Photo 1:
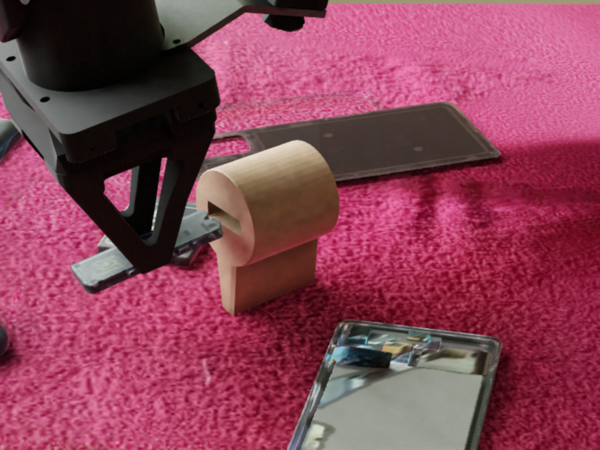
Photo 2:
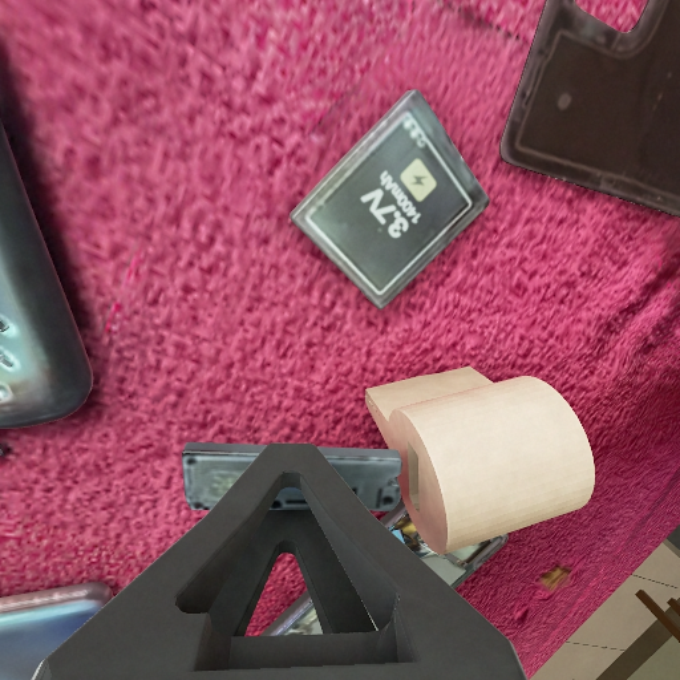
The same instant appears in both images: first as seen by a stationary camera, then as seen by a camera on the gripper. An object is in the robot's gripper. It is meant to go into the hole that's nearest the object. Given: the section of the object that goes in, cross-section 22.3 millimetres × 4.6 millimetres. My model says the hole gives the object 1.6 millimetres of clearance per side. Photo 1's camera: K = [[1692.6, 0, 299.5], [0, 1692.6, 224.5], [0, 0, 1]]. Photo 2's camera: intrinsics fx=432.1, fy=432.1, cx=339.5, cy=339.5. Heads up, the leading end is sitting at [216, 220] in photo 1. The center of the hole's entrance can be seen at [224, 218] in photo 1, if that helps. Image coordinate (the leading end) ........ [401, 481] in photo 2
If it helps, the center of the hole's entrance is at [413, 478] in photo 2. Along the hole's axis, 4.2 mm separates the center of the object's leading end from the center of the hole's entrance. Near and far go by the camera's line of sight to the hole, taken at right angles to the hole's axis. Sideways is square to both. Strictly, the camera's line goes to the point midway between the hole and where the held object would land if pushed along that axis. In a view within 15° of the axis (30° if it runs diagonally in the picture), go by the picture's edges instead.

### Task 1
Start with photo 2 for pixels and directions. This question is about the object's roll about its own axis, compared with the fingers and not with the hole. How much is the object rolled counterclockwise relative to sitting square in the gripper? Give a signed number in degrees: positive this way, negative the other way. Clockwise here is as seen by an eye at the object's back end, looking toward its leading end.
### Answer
4

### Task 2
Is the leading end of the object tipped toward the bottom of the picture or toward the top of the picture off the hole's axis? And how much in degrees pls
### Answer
down, 16°

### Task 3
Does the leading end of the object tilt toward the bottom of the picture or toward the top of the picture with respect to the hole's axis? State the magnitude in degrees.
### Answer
down, 16°

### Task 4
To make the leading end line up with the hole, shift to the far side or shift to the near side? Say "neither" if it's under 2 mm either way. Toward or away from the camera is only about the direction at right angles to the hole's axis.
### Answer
neither

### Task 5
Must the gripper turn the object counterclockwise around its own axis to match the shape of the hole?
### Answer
no
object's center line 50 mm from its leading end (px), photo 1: [113, 266]
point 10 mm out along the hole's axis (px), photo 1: [205, 225]
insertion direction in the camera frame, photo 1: [0.79, -0.30, 0.53]
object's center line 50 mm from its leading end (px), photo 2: [239, 479]
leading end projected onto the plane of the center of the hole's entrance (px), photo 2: [413, 477]
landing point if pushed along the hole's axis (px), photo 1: [223, 218]
